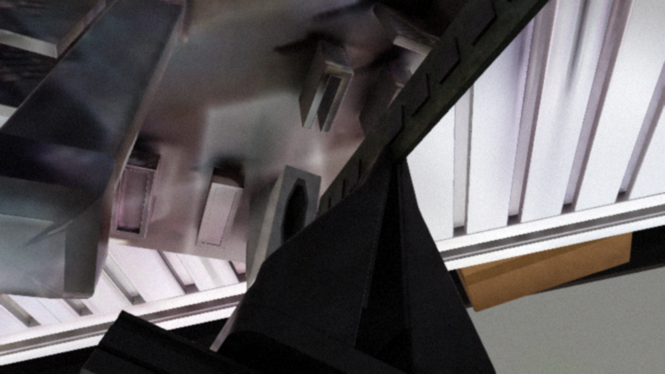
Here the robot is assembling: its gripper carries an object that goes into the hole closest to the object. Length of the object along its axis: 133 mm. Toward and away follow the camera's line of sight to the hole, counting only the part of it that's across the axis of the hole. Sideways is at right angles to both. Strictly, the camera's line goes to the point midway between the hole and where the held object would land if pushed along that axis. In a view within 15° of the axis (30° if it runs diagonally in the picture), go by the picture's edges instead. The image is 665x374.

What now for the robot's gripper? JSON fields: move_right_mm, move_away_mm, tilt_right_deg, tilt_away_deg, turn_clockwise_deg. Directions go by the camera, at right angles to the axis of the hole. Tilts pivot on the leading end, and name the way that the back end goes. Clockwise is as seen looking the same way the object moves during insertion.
{"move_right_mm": -11.5, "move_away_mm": 6.8, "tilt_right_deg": -1, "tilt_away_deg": -4, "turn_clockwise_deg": 0}

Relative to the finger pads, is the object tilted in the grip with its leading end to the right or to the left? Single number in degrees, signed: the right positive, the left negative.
+0.2

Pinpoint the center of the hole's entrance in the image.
x=294, y=215

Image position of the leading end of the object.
x=317, y=226

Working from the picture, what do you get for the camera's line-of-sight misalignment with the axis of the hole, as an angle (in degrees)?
33.7 deg

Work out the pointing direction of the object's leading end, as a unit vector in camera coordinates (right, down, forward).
[-0.42, 0.55, 0.73]

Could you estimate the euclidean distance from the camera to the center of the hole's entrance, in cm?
20.8 cm

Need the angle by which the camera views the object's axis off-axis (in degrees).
38.1 deg

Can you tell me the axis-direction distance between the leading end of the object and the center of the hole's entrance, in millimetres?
14.2 mm

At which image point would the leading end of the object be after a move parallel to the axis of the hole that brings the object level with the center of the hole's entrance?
x=307, y=239

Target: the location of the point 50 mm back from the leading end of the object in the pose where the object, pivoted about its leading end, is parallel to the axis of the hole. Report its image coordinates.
x=366, y=164
